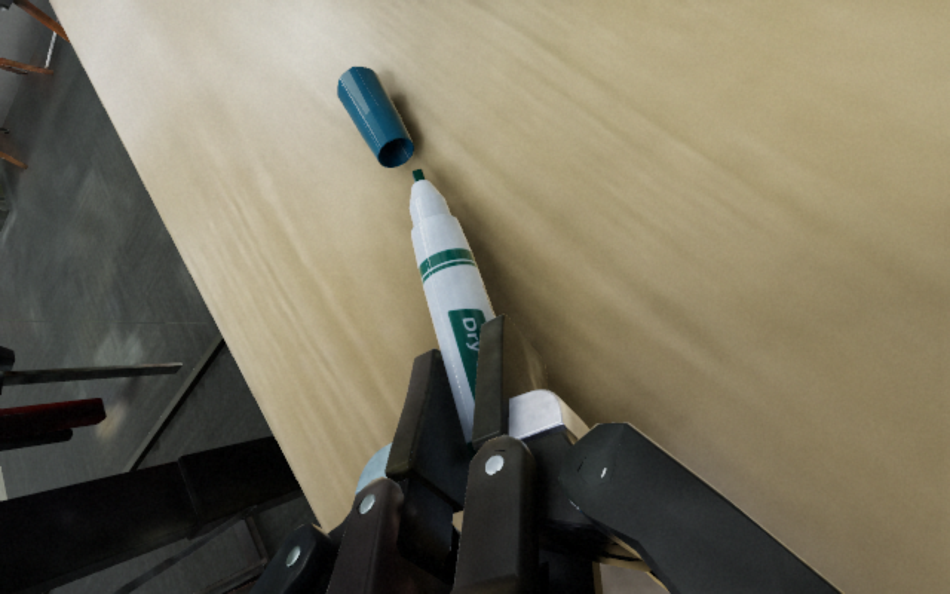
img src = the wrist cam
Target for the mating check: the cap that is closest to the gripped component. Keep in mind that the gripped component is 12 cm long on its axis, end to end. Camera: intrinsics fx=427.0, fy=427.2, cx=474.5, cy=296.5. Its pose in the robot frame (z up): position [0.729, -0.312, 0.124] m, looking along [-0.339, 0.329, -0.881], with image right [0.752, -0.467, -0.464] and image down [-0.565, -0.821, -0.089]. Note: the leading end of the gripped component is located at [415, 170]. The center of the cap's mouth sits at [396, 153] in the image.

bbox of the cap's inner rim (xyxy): [378, 138, 413, 167]
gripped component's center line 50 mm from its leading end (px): [458, 302]
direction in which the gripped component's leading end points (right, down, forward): [-0.30, -0.88, 0.36]
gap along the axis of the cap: 12 mm
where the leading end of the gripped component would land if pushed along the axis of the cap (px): [401, 145]
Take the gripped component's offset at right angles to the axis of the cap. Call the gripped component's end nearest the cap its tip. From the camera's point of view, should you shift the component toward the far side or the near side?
The far side
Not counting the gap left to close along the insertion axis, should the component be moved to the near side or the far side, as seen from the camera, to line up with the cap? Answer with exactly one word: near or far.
far
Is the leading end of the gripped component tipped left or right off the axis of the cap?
right
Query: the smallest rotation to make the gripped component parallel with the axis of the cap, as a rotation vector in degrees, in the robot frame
[5, 0, 9]
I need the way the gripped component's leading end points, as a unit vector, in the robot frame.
[0.15, 0.98, -0.10]
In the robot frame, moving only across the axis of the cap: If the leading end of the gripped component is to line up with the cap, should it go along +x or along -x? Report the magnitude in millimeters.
-x, 3 mm
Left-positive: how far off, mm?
-3 mm
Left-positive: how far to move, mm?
3 mm
